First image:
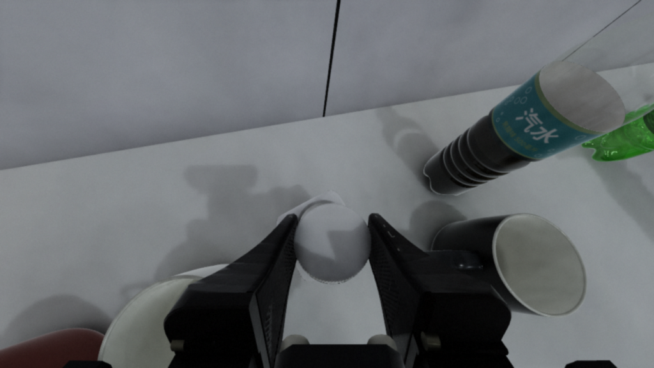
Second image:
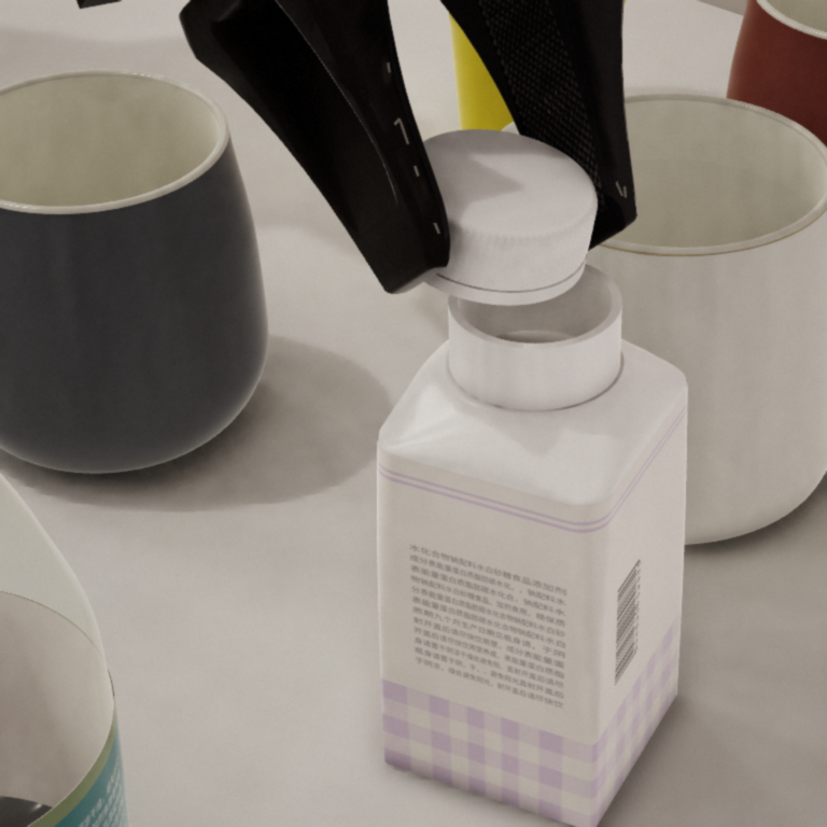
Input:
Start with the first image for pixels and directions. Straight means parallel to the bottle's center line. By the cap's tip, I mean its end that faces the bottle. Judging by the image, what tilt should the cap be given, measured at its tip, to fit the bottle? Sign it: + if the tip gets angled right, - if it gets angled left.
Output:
-6°

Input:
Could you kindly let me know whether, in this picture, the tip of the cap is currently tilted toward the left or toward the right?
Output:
The tip is tilted toward the right.

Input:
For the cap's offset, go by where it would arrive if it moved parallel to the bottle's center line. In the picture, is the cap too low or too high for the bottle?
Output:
It's too low in the picture.

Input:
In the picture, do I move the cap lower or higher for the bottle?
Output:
Move it higher in the picture.

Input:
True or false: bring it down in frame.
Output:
False

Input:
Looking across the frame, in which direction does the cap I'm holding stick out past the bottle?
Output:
To the right.

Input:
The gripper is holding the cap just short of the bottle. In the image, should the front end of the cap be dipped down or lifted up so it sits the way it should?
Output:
up
